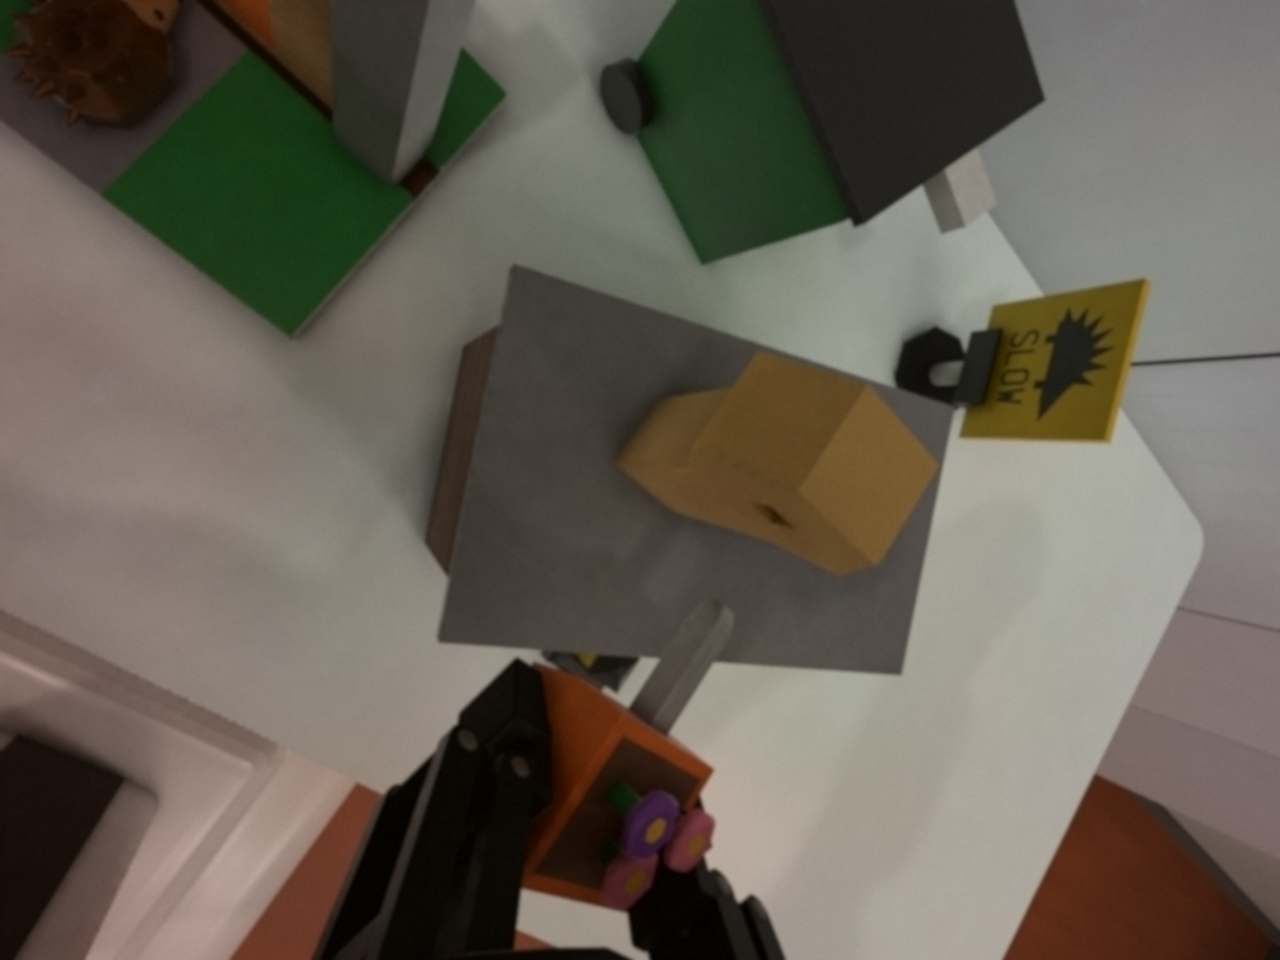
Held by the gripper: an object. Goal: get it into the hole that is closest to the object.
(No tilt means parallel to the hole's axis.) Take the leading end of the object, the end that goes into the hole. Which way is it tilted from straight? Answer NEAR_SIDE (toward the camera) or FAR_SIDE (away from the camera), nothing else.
FAR_SIDE
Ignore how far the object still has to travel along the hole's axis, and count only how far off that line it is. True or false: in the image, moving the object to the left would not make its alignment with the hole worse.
True
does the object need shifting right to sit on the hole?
no
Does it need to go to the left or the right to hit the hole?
left
